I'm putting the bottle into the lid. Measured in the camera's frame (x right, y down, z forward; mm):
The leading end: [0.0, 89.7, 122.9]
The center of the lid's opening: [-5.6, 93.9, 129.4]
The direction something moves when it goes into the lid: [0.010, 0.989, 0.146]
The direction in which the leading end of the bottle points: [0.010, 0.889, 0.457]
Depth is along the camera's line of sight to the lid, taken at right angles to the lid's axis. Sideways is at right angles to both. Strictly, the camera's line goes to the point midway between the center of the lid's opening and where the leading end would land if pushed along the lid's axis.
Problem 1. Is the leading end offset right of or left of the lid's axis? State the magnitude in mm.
right, 5.4 mm
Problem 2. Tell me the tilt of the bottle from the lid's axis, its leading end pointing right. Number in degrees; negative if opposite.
+1
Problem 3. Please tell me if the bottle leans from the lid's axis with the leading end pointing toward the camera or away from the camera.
away
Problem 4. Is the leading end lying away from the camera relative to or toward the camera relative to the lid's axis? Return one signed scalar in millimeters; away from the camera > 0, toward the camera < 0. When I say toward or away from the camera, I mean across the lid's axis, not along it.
-6.0
